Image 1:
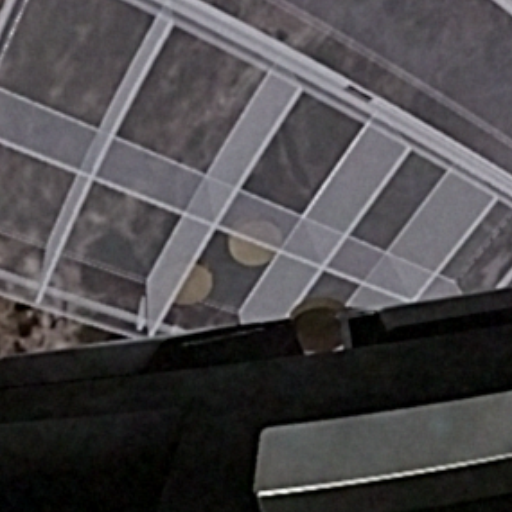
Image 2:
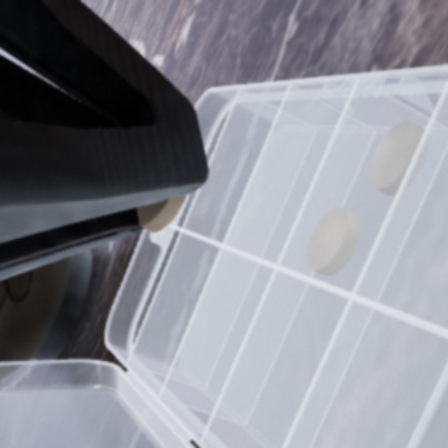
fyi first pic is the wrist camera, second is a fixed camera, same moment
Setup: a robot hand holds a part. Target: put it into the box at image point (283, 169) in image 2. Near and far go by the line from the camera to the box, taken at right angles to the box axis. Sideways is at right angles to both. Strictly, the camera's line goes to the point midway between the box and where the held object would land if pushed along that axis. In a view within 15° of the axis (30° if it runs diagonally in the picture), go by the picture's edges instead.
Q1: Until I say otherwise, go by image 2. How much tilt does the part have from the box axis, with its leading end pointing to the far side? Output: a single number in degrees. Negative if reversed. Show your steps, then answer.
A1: If it were straight, the part would be seen about 72° from end-on
It's seen about 65° from end-on
Its rear end leans 72 - 65 = 7° to the near side, so its leading end points to the far side
Final answer: 7
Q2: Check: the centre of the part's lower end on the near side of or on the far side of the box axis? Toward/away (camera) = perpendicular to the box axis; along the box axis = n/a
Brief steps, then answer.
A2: Image 2: leading end at x=174, y=205, box at x=283, y=169
Image 1: leading end at x=318, y=314, box at x=234, y=304
Let g be the gap along the axis, d the offset away from image 2's camera, and s the offset downward in image 2
s ≈ 13.0 mm
In image 2 it looks 14.6 mm out along the axis: 0.92 g + 0.39 d - 0.02 s = 14.6
In image 1 it looks 15.4 mm across the axis (right is positive): 0.75 d + 0.66 s = 15.4
Solving: g = 12.3 mm, d = 9.1 mm
Final answer: Far side
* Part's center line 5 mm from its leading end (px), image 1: x=320, y=333
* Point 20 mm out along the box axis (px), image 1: x=249, y=374
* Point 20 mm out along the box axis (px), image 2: x=179, y=120
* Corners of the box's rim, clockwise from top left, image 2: x=290, y=85, x=356, y=79, x=276, y=263, x=223, y=243
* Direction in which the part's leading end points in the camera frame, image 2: [0.79, 0.37, 0.49]
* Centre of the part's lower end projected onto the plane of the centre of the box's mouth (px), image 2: x=233, y=231
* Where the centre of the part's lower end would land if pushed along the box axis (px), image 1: x=305, y=275
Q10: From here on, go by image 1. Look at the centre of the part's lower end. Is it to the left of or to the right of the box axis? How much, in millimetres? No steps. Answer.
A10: Right, 15.7 mm
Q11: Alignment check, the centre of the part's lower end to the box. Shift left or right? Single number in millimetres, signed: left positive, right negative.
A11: 15.7
